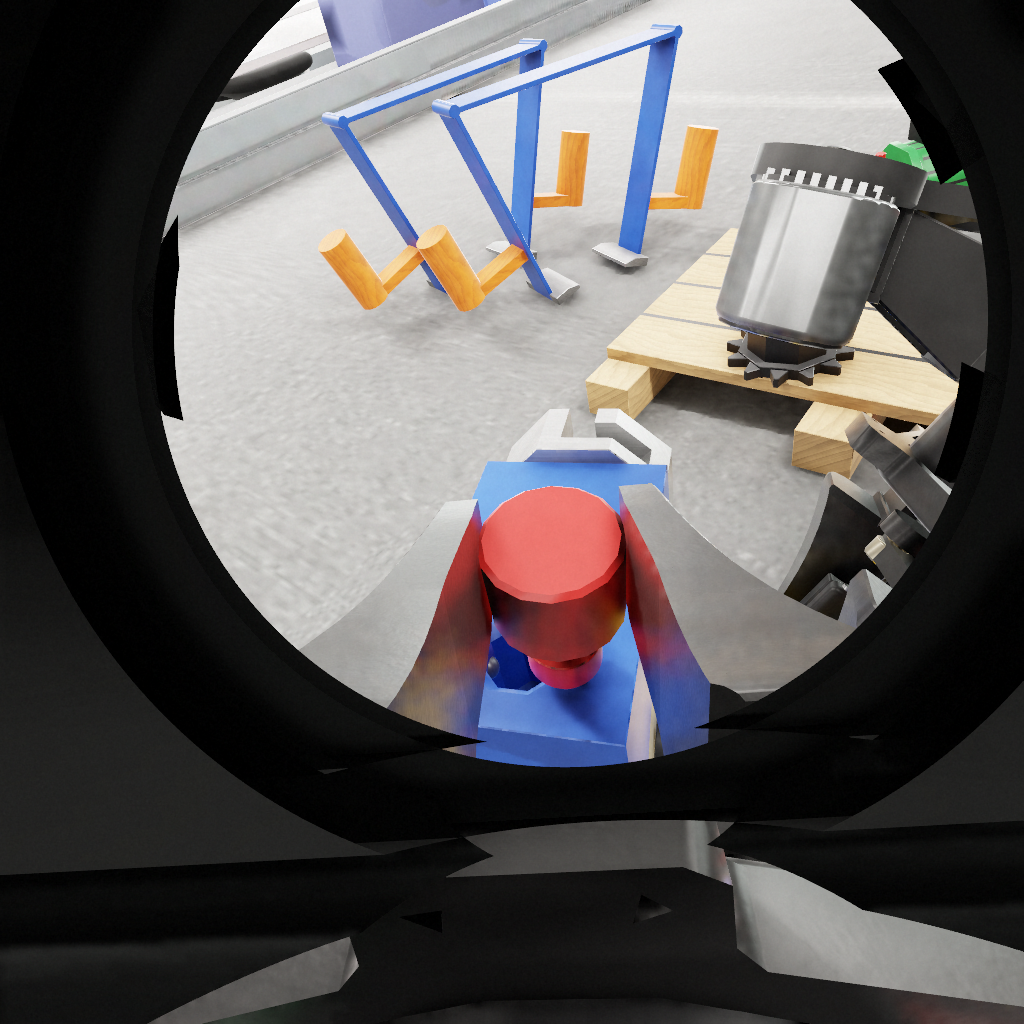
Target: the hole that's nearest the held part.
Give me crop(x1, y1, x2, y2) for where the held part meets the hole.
crop(330, 400, 750, 820)
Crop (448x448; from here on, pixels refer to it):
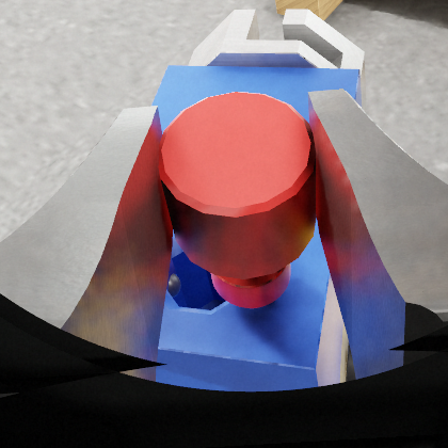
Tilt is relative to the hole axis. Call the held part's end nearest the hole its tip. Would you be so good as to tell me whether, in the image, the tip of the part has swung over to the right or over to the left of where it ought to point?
It has swung 2.8° over to the left.
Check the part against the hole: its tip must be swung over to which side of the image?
Right
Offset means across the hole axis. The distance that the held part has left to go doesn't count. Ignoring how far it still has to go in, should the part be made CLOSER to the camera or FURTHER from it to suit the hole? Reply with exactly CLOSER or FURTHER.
FURTHER
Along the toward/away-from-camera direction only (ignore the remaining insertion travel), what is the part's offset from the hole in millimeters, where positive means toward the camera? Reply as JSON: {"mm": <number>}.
{"mm": 8}
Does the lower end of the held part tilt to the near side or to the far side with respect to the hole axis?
Far side
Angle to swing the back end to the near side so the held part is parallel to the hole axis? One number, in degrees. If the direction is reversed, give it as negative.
-6.8
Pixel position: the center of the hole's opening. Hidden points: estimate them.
[202, 268]
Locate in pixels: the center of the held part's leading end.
[252, 281]
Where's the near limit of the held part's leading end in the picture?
[260, 310]
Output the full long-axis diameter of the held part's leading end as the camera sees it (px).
66 px
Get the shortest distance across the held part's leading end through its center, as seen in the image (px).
58 px
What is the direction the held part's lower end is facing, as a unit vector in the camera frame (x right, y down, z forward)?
[0.12, 0.66, 0.74]
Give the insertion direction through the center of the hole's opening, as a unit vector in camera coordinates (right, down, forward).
[0.19, 0.73, 0.66]
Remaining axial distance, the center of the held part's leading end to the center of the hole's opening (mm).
2 mm
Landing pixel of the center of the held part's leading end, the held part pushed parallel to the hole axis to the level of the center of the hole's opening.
[253, 288]
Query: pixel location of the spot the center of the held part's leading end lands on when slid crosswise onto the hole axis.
[200, 262]
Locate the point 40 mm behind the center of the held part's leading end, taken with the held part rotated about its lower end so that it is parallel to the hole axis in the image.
[219, 144]
